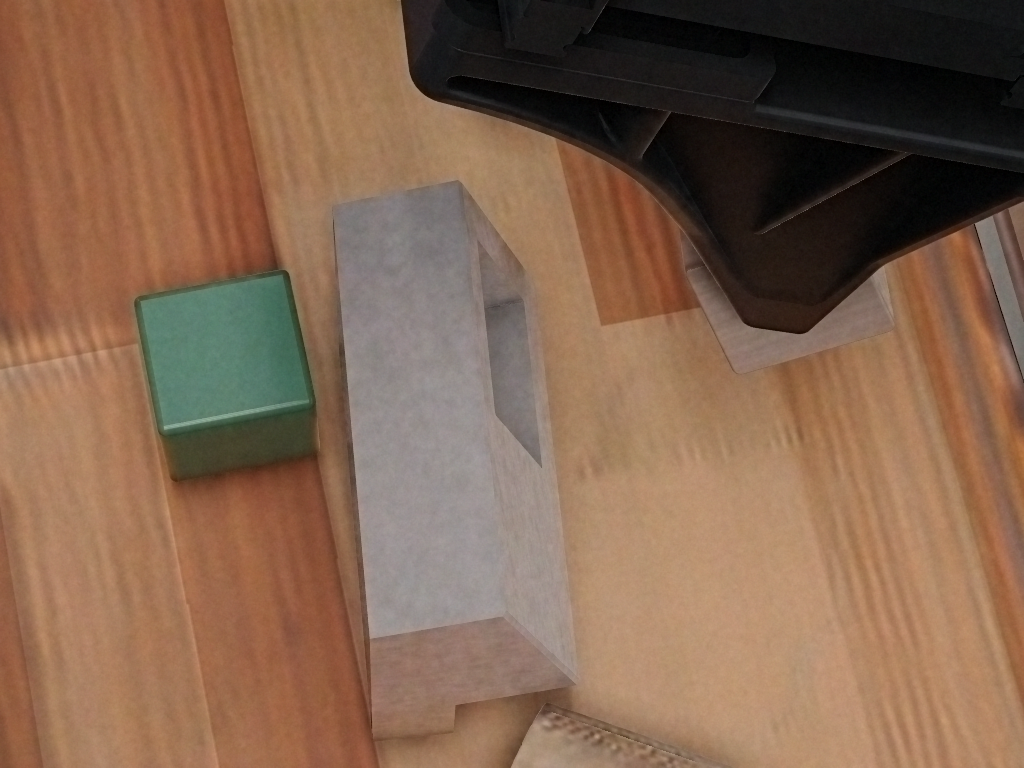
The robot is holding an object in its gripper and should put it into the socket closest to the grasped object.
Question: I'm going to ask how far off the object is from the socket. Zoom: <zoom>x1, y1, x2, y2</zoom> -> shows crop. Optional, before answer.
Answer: <zoom>380, 0, 980, 600</zoom>
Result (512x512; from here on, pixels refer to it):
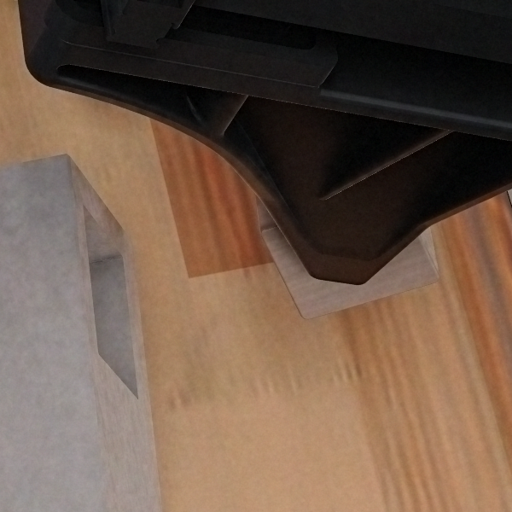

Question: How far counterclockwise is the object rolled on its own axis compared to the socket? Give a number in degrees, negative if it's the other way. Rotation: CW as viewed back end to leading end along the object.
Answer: -21

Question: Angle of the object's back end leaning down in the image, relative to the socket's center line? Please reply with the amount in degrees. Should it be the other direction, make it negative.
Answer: -6

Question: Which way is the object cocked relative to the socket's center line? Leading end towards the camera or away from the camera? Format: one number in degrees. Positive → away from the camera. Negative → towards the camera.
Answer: 1

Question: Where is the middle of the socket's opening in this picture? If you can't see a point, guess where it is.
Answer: (111, 303)

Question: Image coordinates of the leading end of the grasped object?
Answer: (273, 224)

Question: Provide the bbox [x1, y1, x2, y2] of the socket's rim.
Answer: [82, 203, 138, 400]

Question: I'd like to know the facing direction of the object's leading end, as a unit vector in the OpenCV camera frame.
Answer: [-0.93, 0.28, 0.23]

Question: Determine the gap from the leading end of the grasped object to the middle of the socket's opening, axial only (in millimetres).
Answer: 36.0

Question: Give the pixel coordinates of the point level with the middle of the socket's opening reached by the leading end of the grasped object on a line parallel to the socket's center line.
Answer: (103, 256)
